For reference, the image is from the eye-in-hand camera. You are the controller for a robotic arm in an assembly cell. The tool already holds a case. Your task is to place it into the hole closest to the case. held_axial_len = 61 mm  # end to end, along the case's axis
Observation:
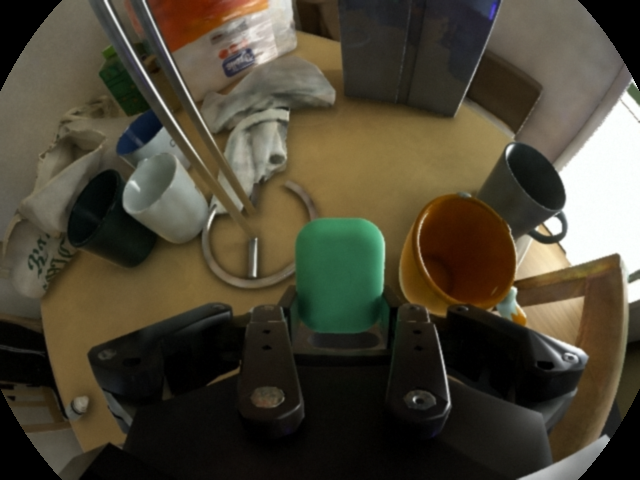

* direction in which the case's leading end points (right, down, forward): [0.01, 0.99, 0.11]
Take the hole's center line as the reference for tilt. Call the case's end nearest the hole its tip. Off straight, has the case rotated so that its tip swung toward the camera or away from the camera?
Away from the camera
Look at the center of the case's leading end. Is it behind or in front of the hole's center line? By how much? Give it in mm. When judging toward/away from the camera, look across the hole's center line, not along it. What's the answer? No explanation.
25.7 mm in front
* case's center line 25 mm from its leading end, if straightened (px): [339, 286]
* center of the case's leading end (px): [338, 330]
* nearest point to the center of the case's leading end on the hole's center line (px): [344, 314]
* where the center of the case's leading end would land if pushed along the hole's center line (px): [337, 359]
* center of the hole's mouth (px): [343, 339]
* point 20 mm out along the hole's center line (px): [344, 312]
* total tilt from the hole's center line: 2.5 degrees
